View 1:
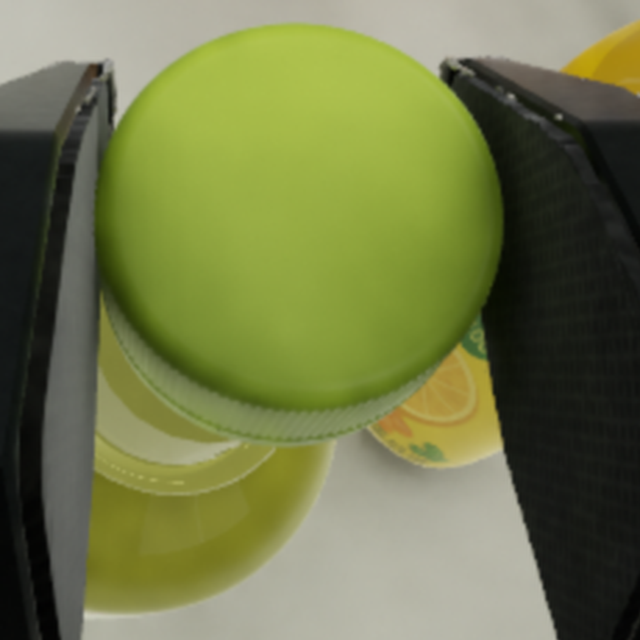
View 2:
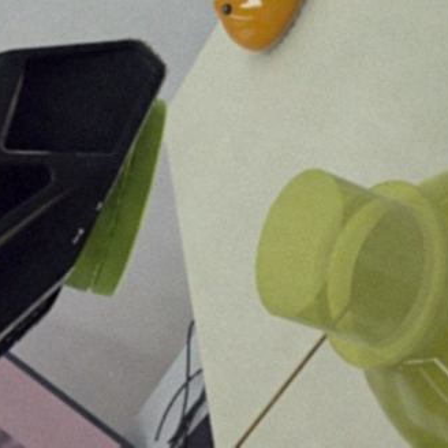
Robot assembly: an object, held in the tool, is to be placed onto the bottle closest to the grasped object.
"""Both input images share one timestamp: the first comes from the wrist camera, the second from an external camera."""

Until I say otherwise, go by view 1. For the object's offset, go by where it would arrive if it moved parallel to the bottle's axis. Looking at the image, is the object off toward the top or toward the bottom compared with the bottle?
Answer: It's off toward the bottom of the image.

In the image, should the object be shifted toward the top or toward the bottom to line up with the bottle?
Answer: Toward the top

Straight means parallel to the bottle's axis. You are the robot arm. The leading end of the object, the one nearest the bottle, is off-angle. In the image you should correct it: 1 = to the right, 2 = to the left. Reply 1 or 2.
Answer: 2
